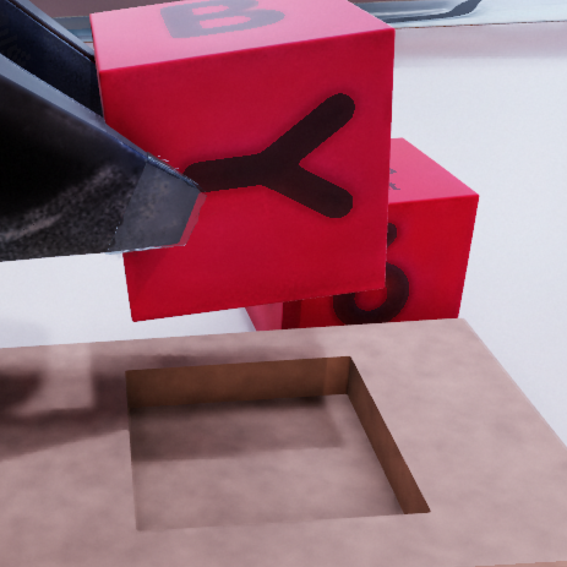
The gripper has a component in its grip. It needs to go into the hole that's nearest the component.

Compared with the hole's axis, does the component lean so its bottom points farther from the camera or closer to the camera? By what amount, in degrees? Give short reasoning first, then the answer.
If it were straight, the component would be seen about 65° from end-on
It's seen about 64° from end-on
Its rear end leans 65 - 64 = 1° closer to the camera, so its bottom points farther from the camera
Answer: farther, 1°
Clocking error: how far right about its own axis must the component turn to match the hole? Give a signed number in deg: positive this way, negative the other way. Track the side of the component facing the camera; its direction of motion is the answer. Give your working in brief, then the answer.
Across its bottom, its midline runs from (123, 266) to (347, 236)
Matched to the hole, that would run from (123, 265) to (348, 237)
So it's rolled about 1° right
Answer: -1
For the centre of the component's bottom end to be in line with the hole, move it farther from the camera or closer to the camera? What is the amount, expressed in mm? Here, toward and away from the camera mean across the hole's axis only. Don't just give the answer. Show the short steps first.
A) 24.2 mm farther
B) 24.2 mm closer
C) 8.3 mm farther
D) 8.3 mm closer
Bottom at (235, 251), hole at (257, 432)
Gap along the axis ≈ 31.7 mm
Pushed straight in, it lands at (233, 370)
Its miss has a component of 60.5 px farther from the camera
Scale that way ≈ 2.5 px/mm
Offset = 60.5 / 2.5 = 24.2 mm
Answer: B
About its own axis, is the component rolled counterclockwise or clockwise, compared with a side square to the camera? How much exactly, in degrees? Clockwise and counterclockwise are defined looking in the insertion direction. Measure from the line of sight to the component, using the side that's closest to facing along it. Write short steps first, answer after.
Across its bottom, its midline runs from (123, 266) to (347, 236)
Square to the camera, that would run from (123, 258) to (351, 243)
So it's rolled about 9° counterclockwise
Answer: counterclockwise, 9°
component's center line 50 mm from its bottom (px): (222, 19)
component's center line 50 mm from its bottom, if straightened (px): (238, 17)
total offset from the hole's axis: 24.8 mm
